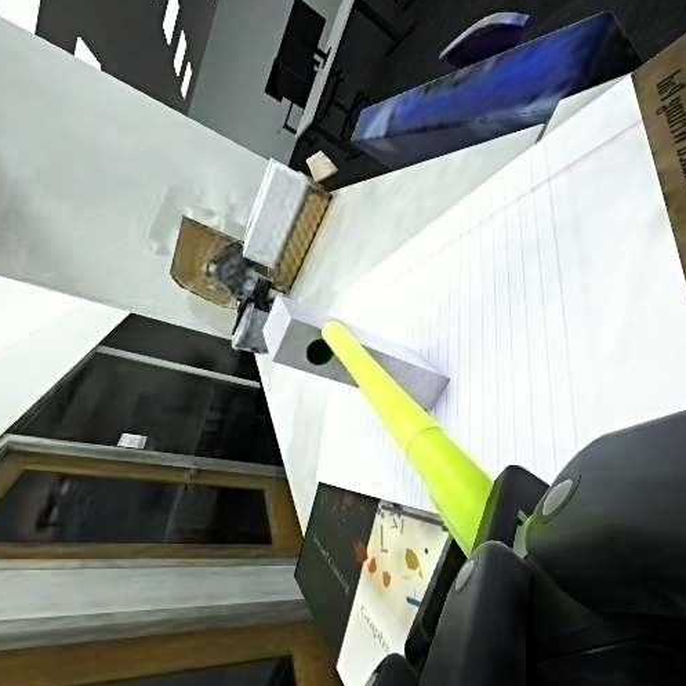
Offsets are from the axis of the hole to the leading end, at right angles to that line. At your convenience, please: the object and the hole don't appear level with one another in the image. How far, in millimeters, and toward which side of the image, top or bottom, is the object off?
Toward the top, 14.3 mm
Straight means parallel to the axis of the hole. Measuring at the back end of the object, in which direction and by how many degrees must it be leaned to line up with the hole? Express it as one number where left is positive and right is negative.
+4°
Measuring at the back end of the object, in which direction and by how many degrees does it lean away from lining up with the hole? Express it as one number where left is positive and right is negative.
-4°
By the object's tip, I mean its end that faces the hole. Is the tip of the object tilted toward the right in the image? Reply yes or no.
no
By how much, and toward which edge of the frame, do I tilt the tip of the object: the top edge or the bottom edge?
7° toward the bottom edge
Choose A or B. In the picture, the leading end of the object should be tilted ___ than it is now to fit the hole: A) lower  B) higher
A
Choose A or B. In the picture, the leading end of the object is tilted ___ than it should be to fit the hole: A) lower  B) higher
B
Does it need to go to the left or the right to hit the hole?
left
